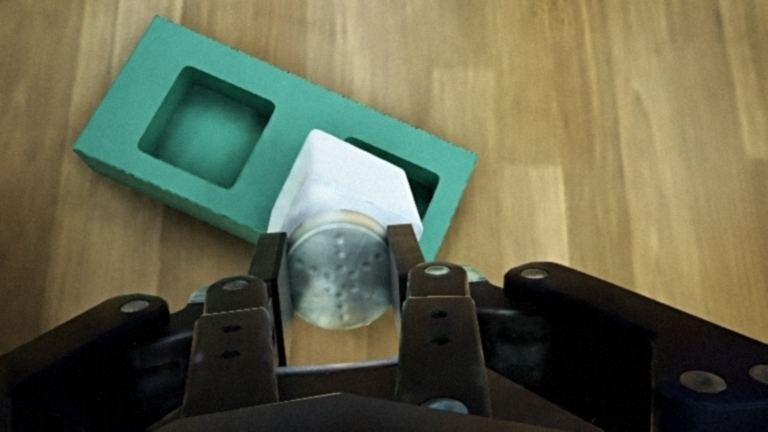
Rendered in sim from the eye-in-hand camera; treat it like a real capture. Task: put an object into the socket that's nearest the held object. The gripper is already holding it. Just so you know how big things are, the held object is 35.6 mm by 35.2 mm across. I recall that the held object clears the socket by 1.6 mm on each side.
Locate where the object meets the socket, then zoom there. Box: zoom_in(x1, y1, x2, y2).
zoom_in(130, 0, 530, 400)
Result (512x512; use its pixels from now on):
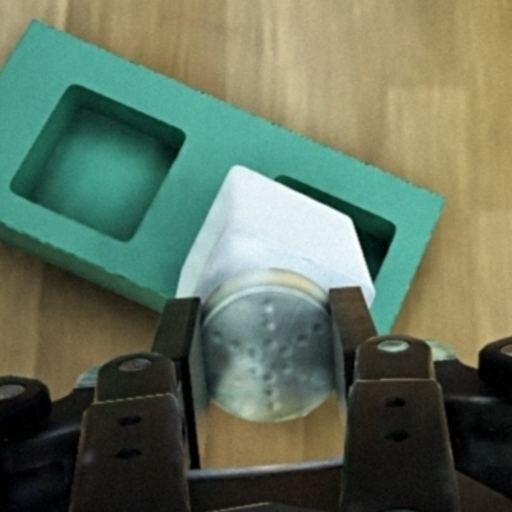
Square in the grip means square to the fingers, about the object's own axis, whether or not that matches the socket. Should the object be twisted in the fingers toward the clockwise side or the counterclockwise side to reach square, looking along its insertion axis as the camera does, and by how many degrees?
the counterclockwise side, 30 degrees
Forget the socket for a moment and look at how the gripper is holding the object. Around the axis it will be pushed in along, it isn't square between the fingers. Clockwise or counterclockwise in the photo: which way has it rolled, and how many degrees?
clockwise, 30 degrees
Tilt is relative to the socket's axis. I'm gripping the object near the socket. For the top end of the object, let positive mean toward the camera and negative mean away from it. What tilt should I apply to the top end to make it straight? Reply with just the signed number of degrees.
-38
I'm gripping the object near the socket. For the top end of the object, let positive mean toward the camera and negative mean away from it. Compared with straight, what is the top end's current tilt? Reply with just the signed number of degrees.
38
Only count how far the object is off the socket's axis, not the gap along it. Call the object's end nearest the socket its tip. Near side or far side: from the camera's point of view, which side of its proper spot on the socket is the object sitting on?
Near side
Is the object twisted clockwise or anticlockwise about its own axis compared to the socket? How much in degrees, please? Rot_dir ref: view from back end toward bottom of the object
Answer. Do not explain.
1° clockwise
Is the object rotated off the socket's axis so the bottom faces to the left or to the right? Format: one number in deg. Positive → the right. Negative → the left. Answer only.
-4
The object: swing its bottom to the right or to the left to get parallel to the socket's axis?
Right
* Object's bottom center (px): (266, 246)
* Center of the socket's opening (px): (311, 255)
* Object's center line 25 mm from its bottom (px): (267, 281)
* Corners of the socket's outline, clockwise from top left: (277, 171), (399, 224), (347, 342), (220, 286)
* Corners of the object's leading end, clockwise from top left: (233, 160), (355, 218), (296, 326), (177, 275)
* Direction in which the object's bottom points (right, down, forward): [-0.07, -0.37, 0.93]
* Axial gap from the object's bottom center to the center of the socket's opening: 15 mm
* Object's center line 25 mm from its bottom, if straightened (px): (267, 214)
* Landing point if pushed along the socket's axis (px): (265, 263)
